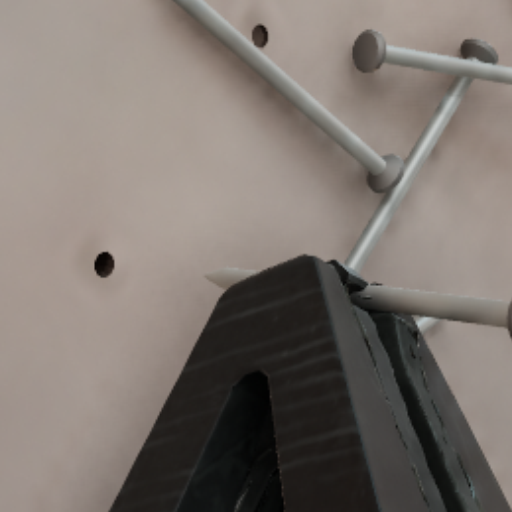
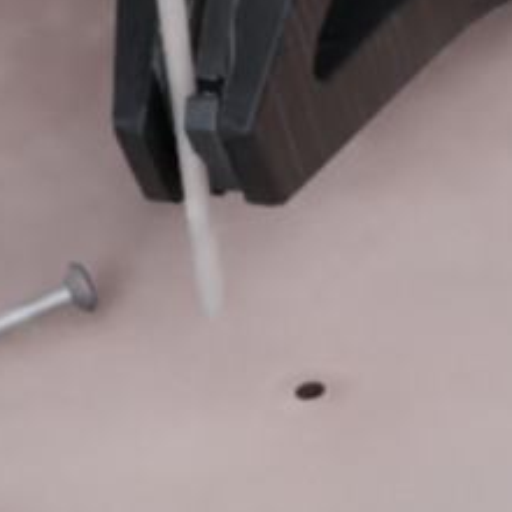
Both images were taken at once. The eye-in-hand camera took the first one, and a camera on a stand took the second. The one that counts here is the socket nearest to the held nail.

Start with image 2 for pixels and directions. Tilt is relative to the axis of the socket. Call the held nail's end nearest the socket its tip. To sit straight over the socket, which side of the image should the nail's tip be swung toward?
Right
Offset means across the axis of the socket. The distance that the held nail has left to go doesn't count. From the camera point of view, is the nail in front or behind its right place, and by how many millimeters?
Behind, 1 mm
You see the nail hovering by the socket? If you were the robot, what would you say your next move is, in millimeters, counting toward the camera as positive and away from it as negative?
+1 mm
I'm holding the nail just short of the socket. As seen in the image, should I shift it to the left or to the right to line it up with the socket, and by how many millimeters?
To the right, 6 mm
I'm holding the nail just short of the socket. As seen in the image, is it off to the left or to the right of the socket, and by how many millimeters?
To the left, 6 mm
